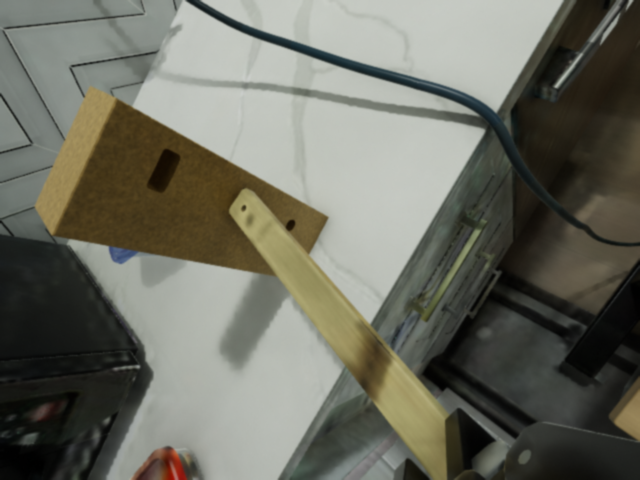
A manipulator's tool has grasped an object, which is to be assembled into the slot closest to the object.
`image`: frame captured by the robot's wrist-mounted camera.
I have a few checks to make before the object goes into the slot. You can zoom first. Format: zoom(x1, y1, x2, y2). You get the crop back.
zoom(180, 140, 320, 280)
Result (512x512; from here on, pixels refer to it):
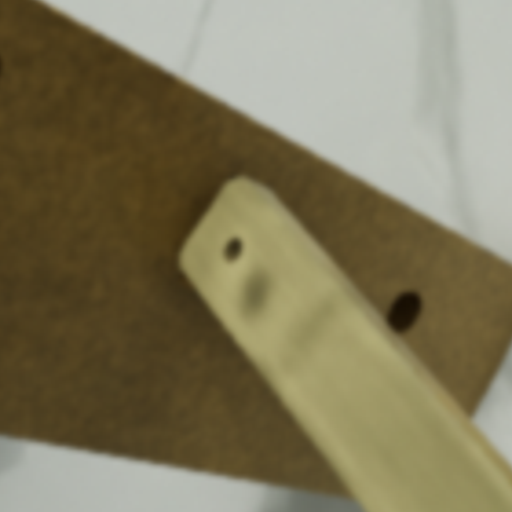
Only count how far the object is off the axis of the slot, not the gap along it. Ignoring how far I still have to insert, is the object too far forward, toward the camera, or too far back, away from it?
It's too far forward.
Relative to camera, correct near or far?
Far
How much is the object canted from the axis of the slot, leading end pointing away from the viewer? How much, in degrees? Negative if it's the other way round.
2.9
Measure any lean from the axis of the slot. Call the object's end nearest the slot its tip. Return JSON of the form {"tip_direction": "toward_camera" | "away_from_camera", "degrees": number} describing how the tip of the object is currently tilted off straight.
{"tip_direction": "away_from_camera", "degrees": 2.9}
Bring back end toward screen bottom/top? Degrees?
Toward screen top, 12.6°
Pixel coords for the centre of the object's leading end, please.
(218, 219)
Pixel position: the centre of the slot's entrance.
(224, 235)
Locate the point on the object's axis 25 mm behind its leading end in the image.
(275, 288)
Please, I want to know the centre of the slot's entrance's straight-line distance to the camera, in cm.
23.9 cm
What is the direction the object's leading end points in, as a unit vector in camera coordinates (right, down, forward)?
[-0.57, -0.58, 0.59]
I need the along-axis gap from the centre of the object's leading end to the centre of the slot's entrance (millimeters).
2.5 mm
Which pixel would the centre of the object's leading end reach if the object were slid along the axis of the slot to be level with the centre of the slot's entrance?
(211, 215)
